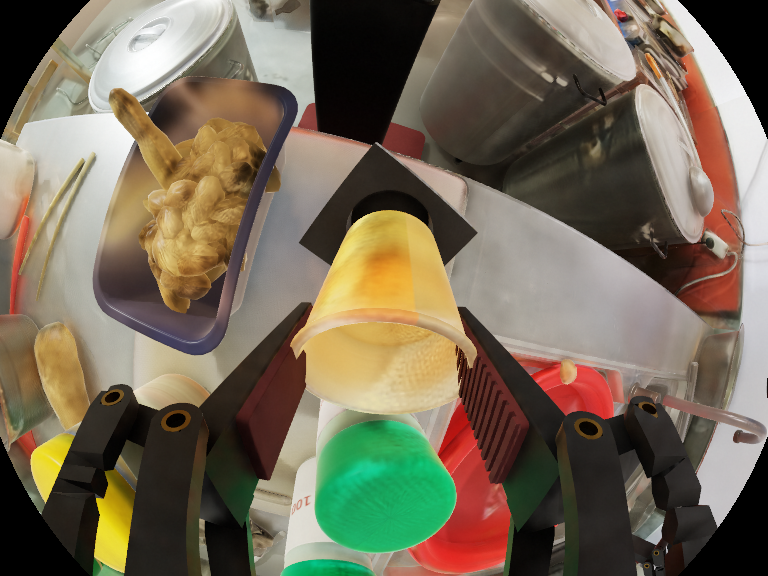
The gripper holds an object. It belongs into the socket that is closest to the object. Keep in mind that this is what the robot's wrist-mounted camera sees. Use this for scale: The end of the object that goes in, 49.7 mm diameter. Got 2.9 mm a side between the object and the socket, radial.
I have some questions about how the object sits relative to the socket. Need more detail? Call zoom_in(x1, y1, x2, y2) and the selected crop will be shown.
zoom_in(220, 90, 550, 420)
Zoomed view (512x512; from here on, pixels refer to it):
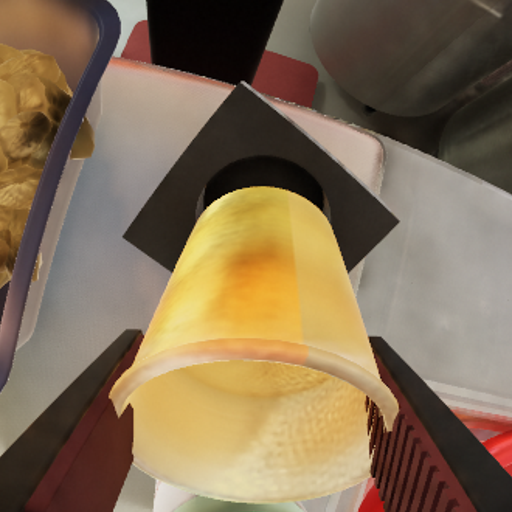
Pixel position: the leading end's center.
(263, 248)
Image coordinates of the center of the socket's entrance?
(263, 222)
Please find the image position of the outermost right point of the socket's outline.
(330, 224)
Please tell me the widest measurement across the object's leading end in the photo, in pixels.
141 px
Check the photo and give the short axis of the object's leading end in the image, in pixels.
116 px
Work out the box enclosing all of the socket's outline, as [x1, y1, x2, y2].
[195, 155, 330, 282]
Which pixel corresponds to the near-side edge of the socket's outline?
(264, 155)
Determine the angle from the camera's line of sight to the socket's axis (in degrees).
19°
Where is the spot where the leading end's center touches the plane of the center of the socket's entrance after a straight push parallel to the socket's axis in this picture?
(264, 210)
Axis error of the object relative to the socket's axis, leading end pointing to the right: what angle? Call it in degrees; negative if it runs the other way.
1
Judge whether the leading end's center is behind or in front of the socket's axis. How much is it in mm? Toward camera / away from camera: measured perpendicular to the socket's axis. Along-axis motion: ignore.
In front, 5.1 mm
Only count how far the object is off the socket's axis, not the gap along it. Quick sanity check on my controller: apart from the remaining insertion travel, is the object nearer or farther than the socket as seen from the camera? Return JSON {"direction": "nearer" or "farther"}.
{"direction": "nearer"}
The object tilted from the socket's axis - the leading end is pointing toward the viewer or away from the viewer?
Toward
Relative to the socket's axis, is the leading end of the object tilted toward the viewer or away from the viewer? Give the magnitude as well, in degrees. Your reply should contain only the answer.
Toward, 12°
